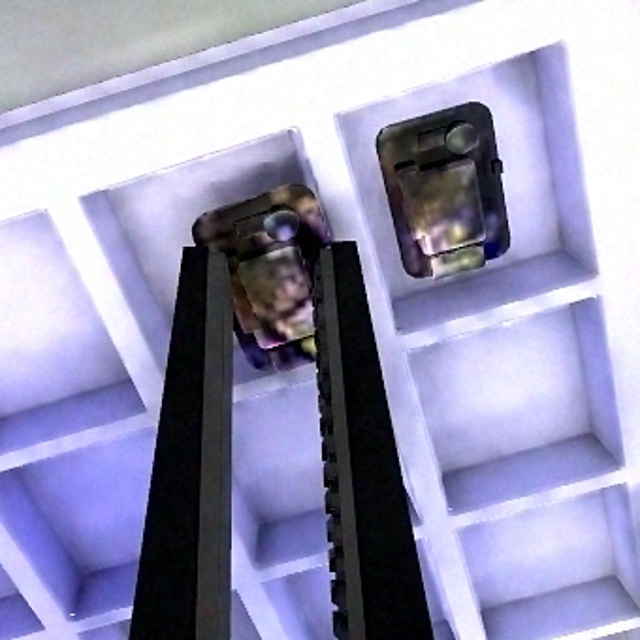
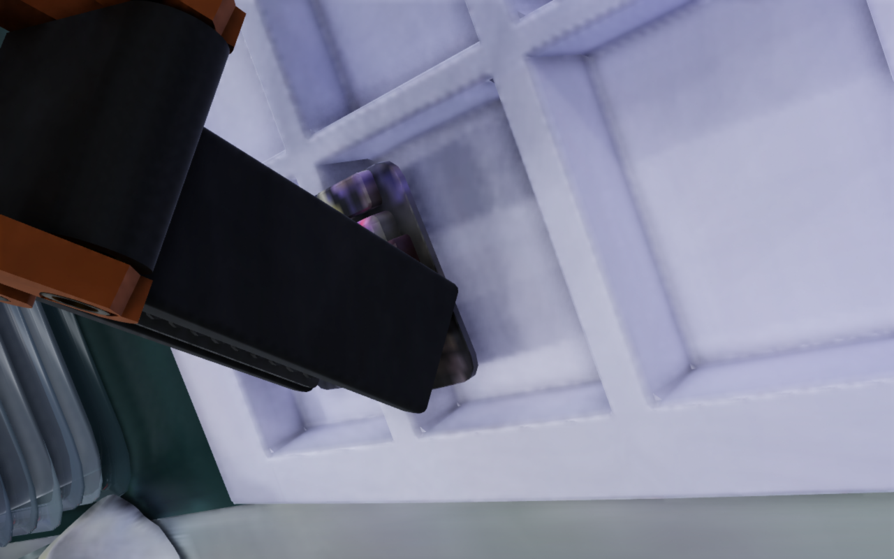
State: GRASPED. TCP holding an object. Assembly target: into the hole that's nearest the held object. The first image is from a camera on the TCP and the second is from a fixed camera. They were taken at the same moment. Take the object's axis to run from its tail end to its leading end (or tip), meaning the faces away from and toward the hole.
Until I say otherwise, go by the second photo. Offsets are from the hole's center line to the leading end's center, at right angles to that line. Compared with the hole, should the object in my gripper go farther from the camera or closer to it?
It should go closer to the camera.
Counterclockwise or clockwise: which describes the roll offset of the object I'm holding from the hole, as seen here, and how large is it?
Counterclockwise, 1.7°.
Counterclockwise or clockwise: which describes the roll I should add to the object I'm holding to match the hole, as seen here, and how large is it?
Clockwise, 1.7°.
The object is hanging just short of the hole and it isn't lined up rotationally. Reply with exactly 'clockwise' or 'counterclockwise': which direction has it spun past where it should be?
counterclockwise
